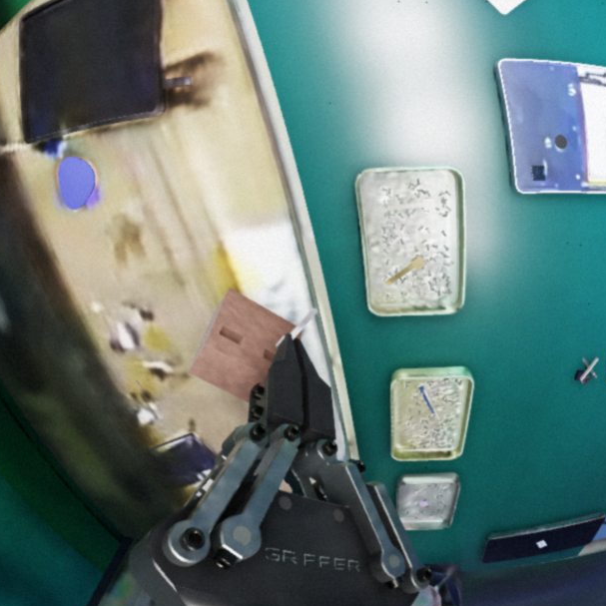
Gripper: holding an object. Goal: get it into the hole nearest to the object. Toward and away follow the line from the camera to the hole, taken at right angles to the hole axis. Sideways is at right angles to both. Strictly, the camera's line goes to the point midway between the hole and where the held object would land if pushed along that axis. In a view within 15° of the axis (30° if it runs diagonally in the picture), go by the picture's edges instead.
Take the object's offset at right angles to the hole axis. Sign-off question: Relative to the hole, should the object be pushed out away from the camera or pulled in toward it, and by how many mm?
In toward the camera, 5.4 mm
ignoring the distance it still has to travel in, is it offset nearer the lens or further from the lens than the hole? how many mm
further from the lens, 5.4 mm
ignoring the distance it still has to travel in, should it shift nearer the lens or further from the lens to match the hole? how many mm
nearer the lens, 5.4 mm
